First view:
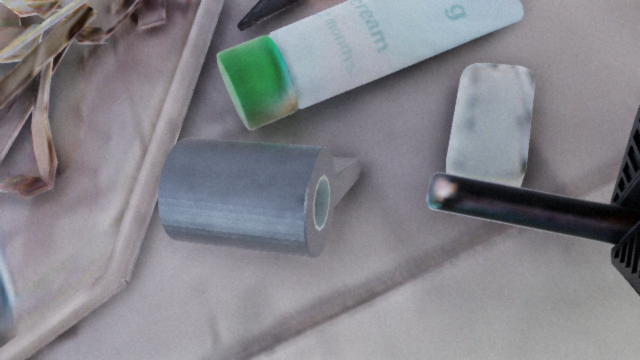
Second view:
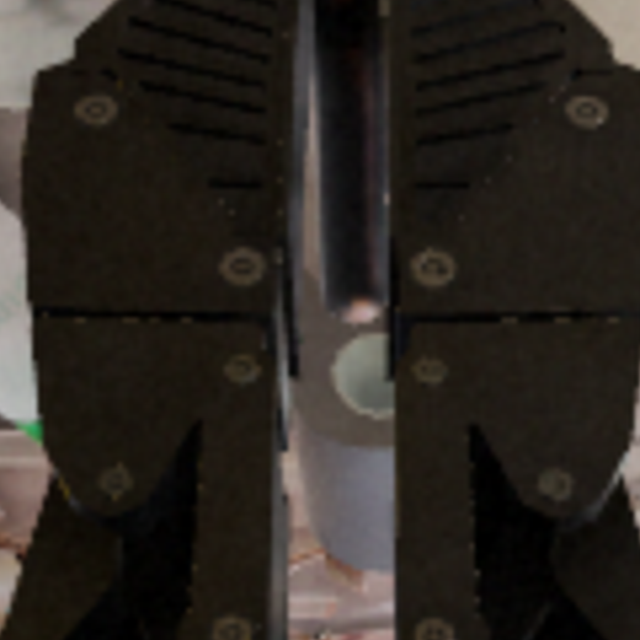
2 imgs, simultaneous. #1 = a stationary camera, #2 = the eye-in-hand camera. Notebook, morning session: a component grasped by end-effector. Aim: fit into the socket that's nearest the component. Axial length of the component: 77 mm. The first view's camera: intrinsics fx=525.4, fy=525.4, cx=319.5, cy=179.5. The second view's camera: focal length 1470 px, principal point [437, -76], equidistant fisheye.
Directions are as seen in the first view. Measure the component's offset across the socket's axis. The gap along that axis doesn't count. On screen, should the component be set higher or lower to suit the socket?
lower
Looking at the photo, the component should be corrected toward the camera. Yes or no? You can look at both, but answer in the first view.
No
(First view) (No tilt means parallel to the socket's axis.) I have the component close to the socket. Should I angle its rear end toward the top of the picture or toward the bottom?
Top
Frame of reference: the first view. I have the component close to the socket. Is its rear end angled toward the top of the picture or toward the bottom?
Bottom
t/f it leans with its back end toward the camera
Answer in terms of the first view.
false
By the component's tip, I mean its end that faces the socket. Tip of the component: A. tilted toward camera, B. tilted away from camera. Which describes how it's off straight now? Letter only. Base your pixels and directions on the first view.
A
